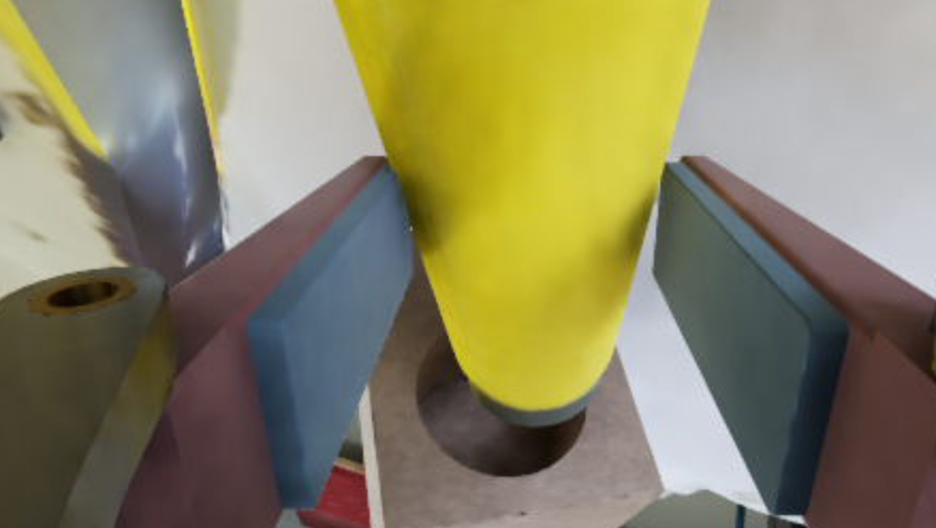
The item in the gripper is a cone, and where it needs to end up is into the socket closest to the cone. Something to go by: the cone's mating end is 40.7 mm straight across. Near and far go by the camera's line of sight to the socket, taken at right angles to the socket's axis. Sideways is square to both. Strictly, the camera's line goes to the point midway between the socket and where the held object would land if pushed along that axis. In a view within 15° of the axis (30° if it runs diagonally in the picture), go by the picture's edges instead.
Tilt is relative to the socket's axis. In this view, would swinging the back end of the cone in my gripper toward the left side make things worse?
Yes
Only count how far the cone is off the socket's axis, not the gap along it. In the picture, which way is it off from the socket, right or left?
right
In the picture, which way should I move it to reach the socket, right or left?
left
